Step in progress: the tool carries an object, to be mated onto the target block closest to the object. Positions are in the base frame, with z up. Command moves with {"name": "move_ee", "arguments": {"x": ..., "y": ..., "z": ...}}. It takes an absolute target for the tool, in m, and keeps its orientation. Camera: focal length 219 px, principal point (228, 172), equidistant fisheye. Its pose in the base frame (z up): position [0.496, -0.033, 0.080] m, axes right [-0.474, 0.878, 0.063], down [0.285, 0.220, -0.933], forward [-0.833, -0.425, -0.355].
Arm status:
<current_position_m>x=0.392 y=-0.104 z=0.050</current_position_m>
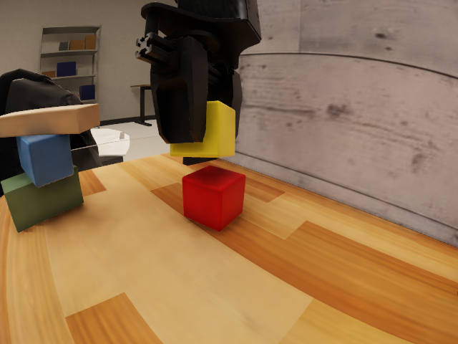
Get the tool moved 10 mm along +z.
{"name": "move_ee", "arguments": {"x": 0.392, "y": -0.104, "z": 0.060}}
